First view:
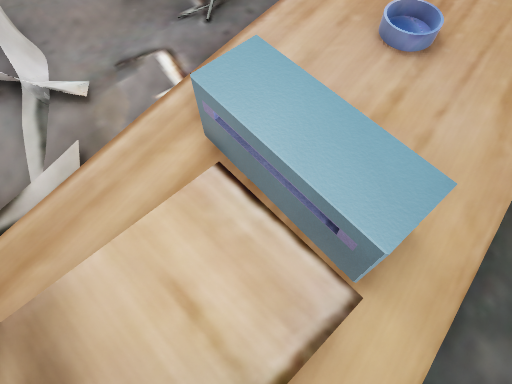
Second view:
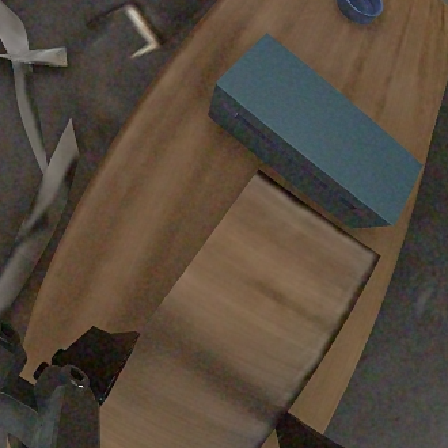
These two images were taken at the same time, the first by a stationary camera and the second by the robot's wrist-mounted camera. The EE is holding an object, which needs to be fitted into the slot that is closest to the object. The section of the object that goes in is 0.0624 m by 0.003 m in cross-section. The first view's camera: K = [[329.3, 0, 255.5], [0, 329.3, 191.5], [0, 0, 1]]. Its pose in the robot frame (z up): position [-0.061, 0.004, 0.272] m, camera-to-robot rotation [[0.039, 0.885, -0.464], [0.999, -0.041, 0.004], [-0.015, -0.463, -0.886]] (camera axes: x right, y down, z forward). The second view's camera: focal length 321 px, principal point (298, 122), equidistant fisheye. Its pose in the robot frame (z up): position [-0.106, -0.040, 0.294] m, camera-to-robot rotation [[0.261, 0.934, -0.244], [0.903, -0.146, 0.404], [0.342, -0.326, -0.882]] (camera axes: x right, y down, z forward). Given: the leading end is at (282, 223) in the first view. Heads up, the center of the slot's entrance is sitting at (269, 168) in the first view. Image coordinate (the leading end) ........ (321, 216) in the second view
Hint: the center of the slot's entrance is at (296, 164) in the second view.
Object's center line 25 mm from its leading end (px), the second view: (288, 269)
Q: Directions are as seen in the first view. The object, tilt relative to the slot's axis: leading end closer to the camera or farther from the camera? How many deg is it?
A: 1.1° farther
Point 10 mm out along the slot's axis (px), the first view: (248, 184)
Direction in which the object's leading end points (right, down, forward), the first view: [0.74, -0.60, 0.32]
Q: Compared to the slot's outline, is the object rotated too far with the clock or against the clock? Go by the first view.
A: against
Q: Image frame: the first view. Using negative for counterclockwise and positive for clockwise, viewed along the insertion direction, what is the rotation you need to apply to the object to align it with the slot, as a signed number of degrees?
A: +2.7°
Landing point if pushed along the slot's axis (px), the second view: (337, 190)
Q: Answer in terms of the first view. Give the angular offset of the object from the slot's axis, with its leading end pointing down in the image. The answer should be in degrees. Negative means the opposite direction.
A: -0.6
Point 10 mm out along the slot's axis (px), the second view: (283, 183)
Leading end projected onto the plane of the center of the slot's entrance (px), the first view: (311, 198)
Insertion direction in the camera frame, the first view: [0.75, -0.59, 0.30]
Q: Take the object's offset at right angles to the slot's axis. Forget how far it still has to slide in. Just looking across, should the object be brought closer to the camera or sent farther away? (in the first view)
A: farther away
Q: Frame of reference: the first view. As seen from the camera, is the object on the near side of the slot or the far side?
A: near
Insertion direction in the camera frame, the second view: [0.53, -0.70, 0.47]
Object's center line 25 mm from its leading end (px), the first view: (220, 277)
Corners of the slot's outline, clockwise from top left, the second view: (237, 112), (357, 209), (351, 210), (234, 117)
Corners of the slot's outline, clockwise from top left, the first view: (213, 111), (339, 229), (336, 234), (214, 119)
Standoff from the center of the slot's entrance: 0.013 m
